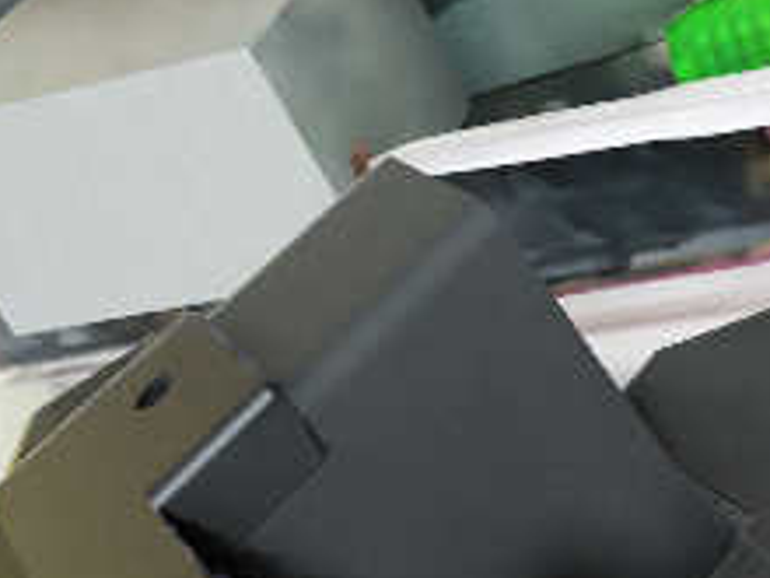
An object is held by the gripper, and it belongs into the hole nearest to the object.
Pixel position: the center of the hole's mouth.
(368, 170)
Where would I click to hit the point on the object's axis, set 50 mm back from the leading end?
(672, 113)
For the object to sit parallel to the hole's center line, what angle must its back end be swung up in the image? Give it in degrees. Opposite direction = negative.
1
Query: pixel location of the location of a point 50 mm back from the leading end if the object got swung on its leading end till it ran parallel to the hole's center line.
(711, 97)
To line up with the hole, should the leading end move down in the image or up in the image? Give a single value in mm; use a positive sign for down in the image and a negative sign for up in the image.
0
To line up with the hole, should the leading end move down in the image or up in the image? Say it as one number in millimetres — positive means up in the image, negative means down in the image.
0
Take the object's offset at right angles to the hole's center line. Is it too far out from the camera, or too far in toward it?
Too far in toward the camera, 3 mm.
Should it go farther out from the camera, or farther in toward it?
Farther out from the camera, 3 mm.
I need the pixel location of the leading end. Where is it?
(368, 167)
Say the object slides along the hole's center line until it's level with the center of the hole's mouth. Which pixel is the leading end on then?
(355, 170)
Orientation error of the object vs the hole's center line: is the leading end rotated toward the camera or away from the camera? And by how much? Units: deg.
Away, 11°
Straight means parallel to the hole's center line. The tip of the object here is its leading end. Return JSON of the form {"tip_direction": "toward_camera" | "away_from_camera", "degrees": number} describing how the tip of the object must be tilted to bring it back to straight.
{"tip_direction": "toward_camera", "degrees": 11}
